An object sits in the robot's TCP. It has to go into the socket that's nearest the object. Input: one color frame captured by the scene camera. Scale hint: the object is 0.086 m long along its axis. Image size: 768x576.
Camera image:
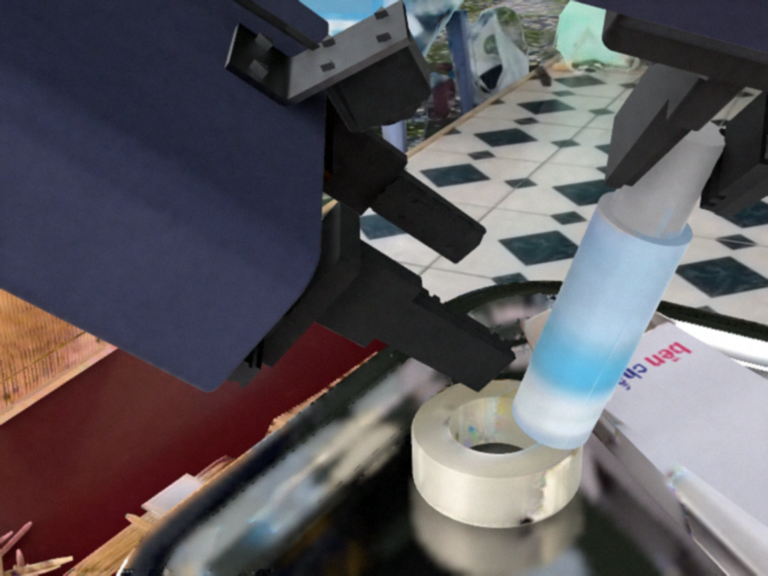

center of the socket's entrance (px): [496, 424]

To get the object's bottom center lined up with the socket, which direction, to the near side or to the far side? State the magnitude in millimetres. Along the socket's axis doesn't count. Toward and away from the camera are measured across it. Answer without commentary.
10 mm to the far side

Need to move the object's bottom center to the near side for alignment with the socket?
no

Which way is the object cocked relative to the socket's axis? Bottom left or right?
left

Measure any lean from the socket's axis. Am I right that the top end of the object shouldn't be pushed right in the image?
Yes
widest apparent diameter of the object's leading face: 83 px
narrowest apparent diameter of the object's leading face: 50 px
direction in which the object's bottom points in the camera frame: [-0.23, 0.79, 0.57]
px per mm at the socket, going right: 3.6
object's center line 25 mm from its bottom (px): [584, 346]

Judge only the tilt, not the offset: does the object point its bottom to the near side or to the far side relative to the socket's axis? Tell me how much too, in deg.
7 degrees to the far side
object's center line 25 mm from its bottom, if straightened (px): [554, 334]
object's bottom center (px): [550, 419]
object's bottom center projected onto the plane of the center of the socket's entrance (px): [549, 449]
